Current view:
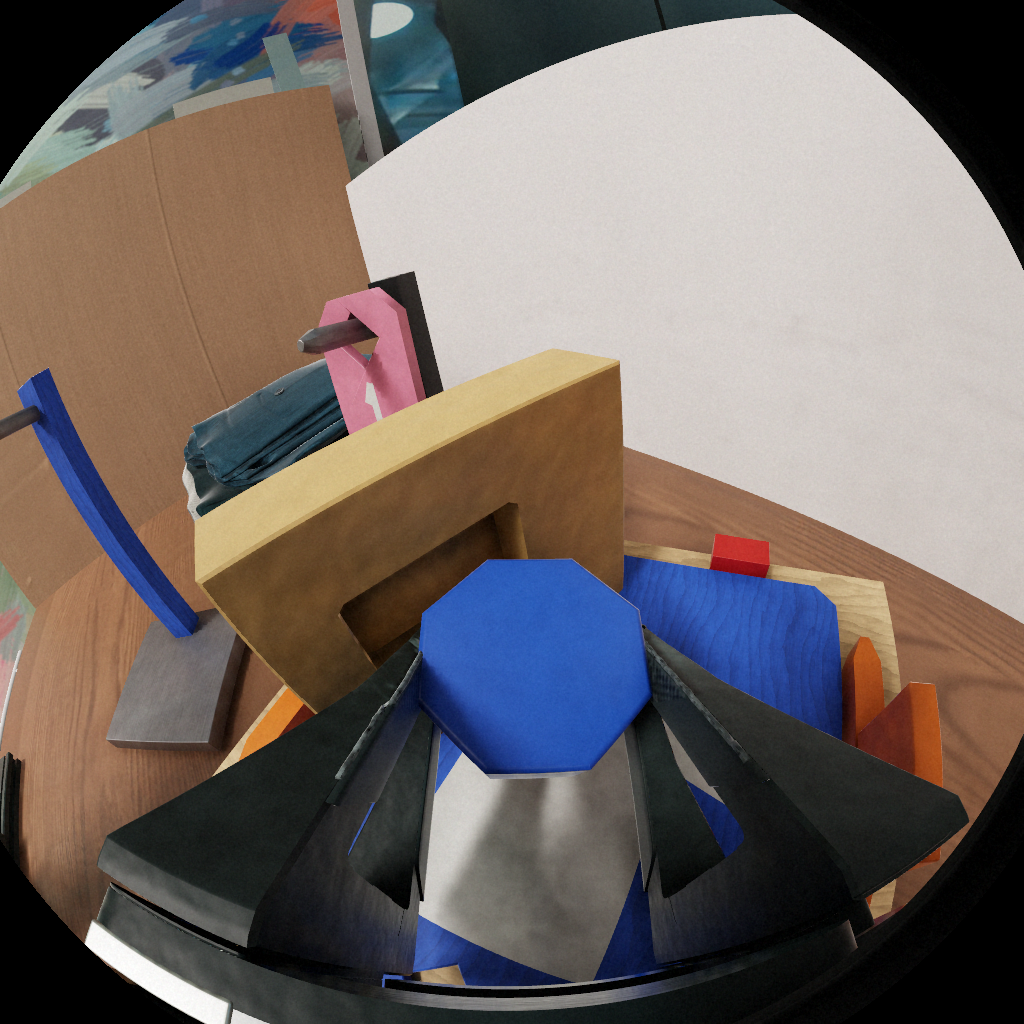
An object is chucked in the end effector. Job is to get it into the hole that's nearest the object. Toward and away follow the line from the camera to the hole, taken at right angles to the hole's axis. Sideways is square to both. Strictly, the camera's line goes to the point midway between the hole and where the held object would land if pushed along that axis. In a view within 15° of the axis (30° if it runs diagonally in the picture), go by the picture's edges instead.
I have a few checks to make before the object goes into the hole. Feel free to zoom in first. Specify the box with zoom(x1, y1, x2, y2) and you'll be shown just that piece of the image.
zoom(240, 400, 700, 860)
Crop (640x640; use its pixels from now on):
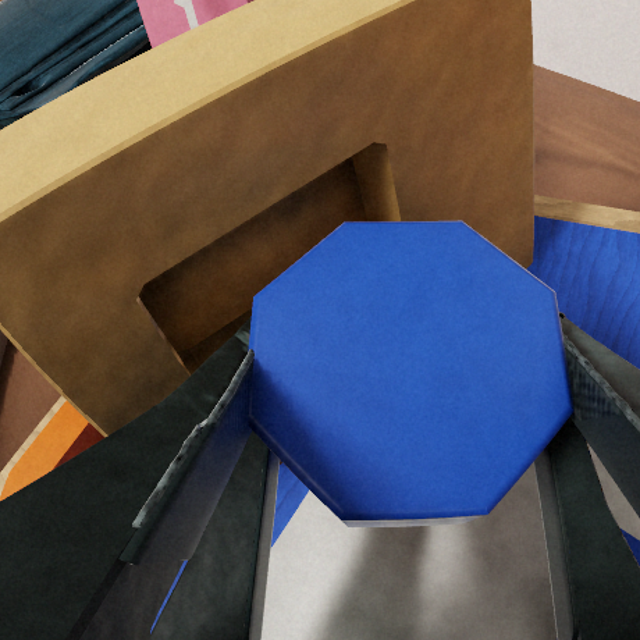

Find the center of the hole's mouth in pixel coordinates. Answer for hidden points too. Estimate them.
x=290, y=274

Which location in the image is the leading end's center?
x=307, y=291

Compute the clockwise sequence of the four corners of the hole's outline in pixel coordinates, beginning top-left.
x=131, y=292, x=384, y=135, x=408, y=258, x=207, y=398

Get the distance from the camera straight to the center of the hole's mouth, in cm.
10.0 cm

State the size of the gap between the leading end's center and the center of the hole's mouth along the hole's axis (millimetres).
5 mm

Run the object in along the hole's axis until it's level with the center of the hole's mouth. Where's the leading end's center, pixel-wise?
x=291, y=275

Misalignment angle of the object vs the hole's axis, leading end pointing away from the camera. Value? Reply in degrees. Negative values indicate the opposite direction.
-18

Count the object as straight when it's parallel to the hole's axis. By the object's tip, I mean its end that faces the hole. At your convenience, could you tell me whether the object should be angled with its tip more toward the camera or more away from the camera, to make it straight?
Away

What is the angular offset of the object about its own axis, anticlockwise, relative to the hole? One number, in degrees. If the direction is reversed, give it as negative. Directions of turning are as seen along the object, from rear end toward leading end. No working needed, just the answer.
+2

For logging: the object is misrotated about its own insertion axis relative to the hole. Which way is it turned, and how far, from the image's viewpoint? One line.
counterclockwise 2 degrees

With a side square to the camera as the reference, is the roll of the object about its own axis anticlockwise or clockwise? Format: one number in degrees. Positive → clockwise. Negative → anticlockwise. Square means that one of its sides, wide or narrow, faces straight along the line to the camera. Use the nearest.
+14

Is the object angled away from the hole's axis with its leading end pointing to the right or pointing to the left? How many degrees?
Left, 1 deg

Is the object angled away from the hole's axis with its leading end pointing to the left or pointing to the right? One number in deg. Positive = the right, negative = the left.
-1

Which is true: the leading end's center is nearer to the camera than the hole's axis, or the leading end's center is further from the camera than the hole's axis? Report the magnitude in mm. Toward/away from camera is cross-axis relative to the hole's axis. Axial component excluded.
0 mm
